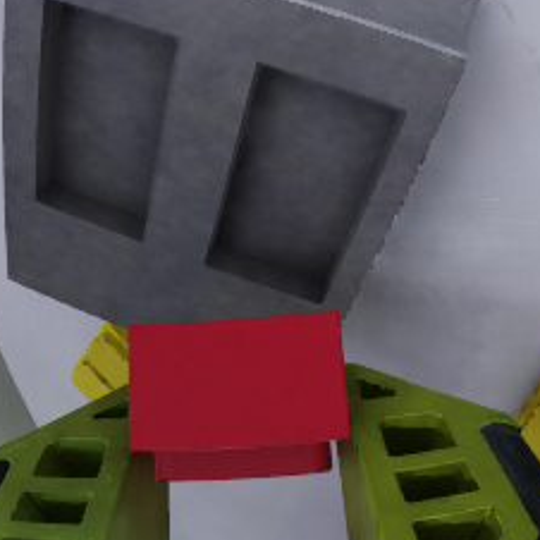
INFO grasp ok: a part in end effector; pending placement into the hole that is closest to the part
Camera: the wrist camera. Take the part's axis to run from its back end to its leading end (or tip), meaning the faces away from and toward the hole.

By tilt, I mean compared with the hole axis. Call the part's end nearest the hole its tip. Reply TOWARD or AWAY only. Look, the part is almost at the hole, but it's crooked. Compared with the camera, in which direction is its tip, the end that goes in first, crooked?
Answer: TOWARD

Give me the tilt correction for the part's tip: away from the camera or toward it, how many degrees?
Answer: Away from the camera, 28°

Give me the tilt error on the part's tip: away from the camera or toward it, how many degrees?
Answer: Toward the camera, 28°

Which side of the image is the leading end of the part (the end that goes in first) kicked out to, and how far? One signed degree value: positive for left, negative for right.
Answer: 22°

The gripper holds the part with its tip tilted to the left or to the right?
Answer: The tip is tilted to the left.

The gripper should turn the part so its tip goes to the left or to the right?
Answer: So the tip goes to the right.
